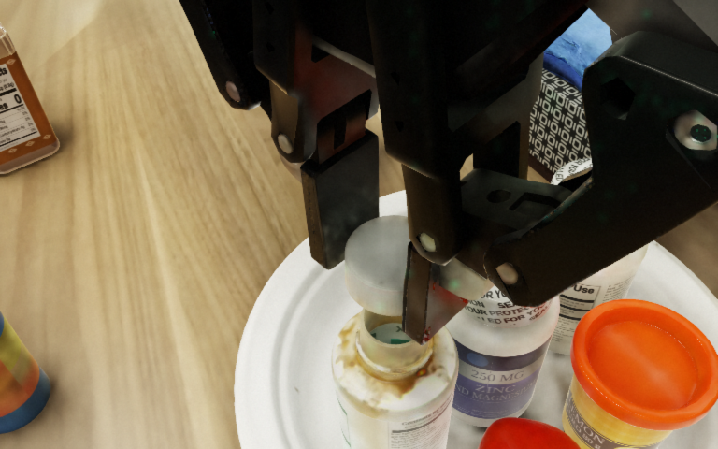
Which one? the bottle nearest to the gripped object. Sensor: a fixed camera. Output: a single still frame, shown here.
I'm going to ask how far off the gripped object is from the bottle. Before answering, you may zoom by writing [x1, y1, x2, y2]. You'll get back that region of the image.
[280, 190, 510, 420]
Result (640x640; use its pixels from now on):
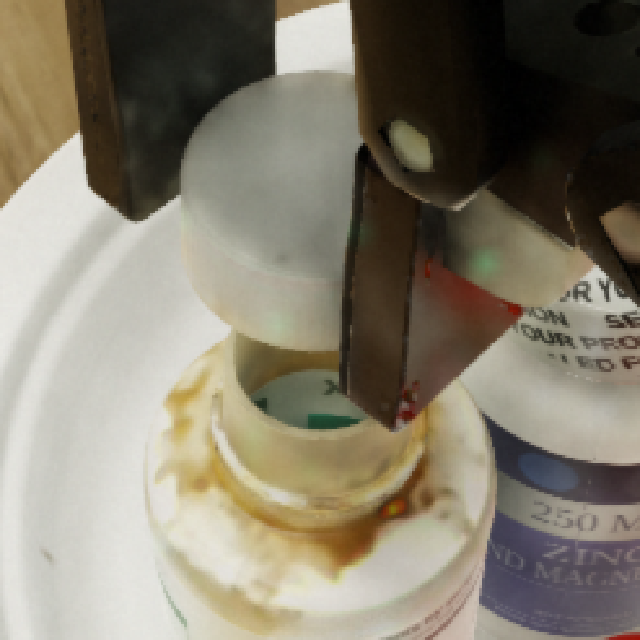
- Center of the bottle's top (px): [319, 356]
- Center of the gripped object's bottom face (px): [315, 241]
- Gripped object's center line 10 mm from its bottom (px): [317, 176]
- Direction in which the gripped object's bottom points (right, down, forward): [0.03, 0.68, 0.73]
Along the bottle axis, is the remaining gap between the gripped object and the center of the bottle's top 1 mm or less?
No
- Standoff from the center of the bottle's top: 24.6 mm
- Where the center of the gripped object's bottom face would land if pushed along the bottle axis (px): [313, 384]
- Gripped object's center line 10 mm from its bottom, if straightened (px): [317, 175]
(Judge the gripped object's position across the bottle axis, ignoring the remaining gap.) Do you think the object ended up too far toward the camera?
Yes
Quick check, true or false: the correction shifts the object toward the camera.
False
